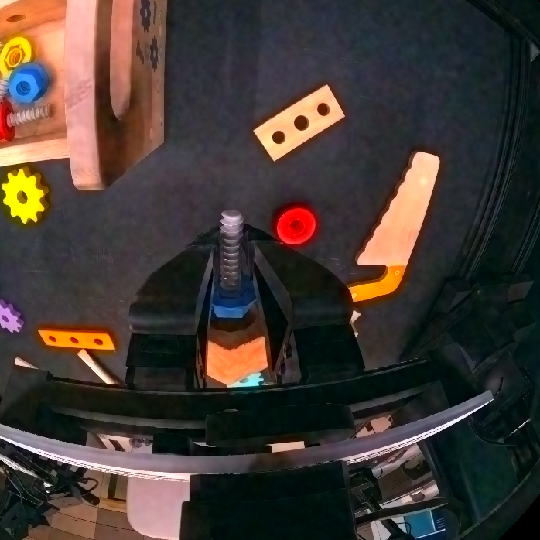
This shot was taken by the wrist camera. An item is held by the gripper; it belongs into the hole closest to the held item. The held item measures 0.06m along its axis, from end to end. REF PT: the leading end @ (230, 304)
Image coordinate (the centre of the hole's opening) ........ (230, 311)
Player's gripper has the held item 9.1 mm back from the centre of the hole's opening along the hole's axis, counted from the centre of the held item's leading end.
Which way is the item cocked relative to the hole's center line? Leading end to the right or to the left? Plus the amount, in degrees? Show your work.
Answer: Leading end at (230, 304)
50 mm back along its center line: (231, 231)
If it were straight, that would be at (231, 230)
The difference has a component of 0.8 px to the right
At about 1.95 px/mm, that's 0.8 / 1.95 = 0.4 mm
Its back end leans asin(0.4 / 50) = 0° that way
=> 0°
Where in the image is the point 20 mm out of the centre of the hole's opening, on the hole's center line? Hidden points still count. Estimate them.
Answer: (230, 287)
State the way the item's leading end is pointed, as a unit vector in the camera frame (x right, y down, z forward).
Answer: [-0.01, 0.86, 0.51]
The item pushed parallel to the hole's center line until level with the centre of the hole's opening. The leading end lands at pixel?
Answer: (230, 315)
